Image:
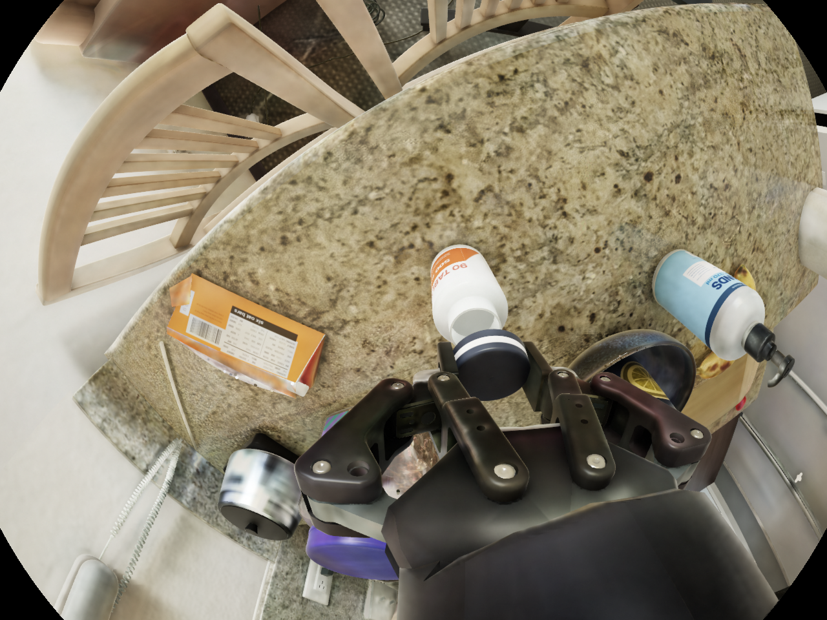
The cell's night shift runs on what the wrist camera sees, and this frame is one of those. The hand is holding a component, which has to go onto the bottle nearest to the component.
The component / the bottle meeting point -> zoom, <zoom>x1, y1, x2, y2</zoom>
<zoom>380, 260, 540, 420</zoom>
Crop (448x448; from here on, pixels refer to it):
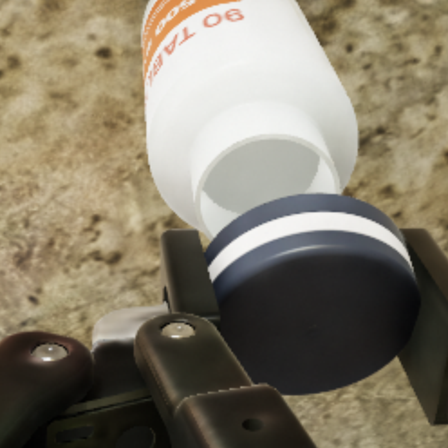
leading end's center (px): x=302, y=272
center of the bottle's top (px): x=268, y=199
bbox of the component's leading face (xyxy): [197, 191, 406, 341]
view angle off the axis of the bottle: 32°
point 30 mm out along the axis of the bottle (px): x=290, y=283
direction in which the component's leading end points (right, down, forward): [0.03, -0.60, 0.80]
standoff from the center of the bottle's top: 28.1 mm
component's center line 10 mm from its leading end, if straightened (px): x=311, y=305
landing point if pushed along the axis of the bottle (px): x=280, y=195

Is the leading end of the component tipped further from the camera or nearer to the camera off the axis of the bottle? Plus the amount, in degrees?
nearer, 9°

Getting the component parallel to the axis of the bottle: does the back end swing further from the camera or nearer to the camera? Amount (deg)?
nearer, 9°

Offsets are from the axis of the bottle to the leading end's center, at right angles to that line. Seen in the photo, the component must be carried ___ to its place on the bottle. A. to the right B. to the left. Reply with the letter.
B

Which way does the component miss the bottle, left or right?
right

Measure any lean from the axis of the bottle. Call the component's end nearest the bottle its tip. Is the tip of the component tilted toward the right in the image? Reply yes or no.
yes
